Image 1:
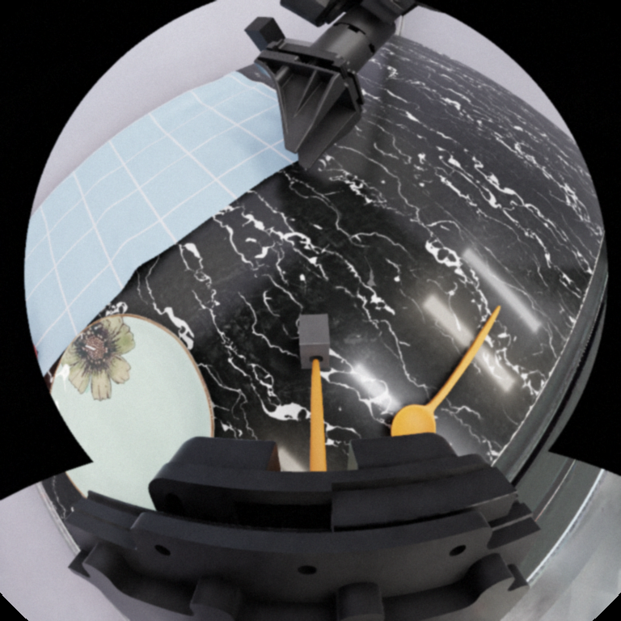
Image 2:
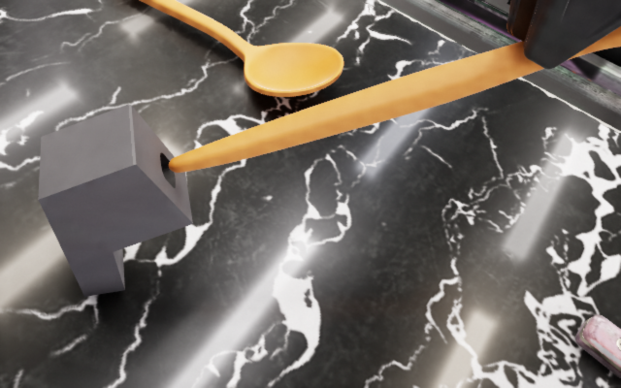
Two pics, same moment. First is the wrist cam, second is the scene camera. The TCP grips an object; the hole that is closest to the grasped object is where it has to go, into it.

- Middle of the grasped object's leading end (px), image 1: (315, 359)
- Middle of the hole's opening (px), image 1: (316, 359)
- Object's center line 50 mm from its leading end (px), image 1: (317, 430)
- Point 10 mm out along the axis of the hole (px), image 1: (316, 371)
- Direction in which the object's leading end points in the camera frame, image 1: [-0.01, -0.79, 0.62]
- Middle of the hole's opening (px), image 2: (168, 170)
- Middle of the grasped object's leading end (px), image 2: (169, 167)
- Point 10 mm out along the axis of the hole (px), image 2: (202, 158)
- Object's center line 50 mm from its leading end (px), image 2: (346, 113)
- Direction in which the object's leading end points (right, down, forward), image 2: [-0.96, 0.29, 0.02]
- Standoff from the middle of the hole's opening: 0.9 mm
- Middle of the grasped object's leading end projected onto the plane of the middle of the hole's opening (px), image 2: (165, 168)
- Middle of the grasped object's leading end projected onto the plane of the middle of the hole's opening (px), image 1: (315, 358)
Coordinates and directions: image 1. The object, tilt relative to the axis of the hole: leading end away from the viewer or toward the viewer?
Toward
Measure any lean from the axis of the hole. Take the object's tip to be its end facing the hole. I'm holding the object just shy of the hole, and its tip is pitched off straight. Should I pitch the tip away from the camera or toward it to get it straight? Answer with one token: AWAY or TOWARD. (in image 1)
AWAY
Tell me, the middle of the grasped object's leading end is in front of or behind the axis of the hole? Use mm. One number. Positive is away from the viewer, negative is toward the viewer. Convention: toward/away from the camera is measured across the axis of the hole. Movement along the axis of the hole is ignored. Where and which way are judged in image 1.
-1.5
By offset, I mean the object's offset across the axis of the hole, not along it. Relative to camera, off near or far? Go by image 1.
Near
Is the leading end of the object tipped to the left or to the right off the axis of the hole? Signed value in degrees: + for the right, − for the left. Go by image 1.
0.7
